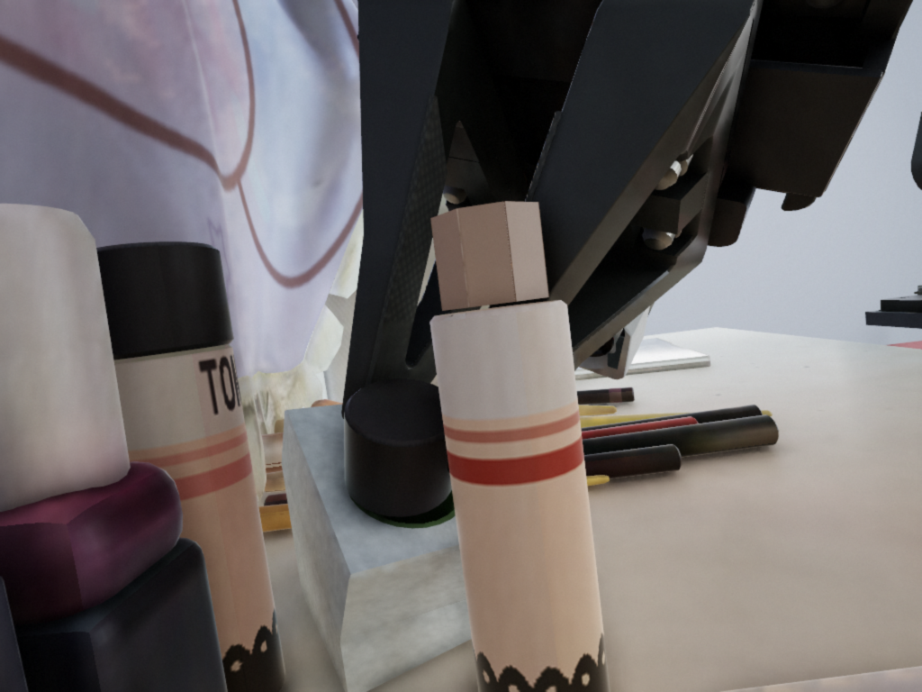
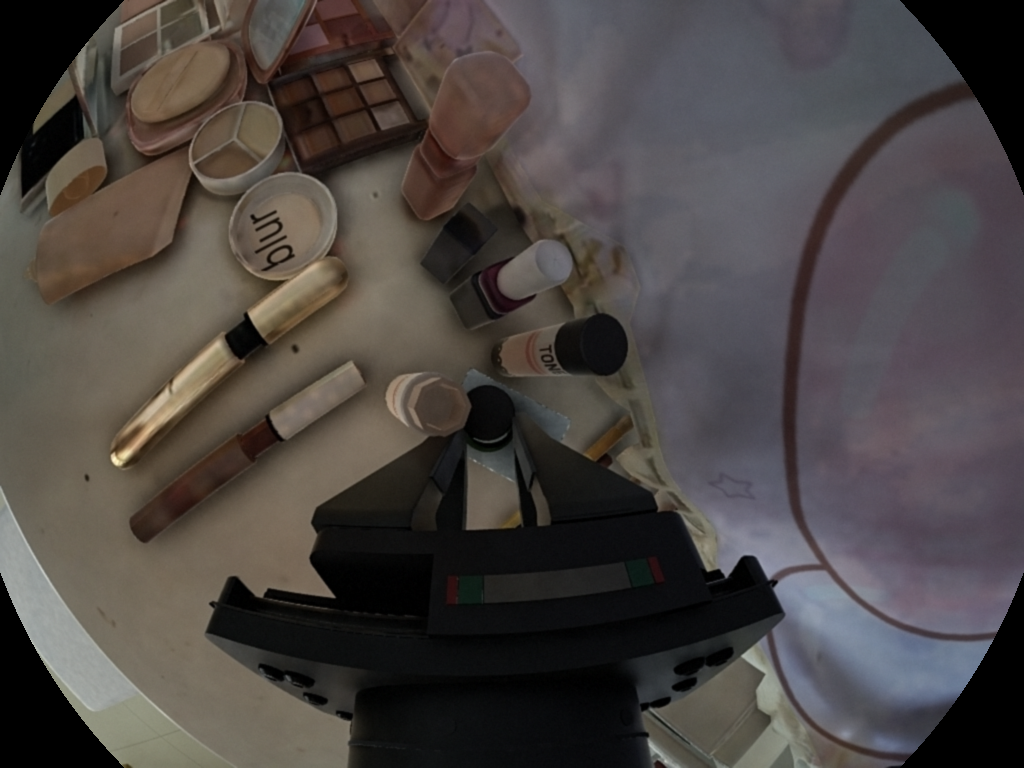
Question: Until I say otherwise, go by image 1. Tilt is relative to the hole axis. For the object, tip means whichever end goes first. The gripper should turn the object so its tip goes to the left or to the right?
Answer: So the tip goes to the left.
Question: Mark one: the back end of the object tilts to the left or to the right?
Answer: left
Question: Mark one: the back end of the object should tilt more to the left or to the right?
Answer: right
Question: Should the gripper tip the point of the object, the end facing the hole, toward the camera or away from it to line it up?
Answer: Toward the camera
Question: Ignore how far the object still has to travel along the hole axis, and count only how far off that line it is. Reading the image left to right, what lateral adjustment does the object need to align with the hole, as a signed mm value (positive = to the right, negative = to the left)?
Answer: +1.6 mm
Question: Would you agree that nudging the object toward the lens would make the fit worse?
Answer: Yes
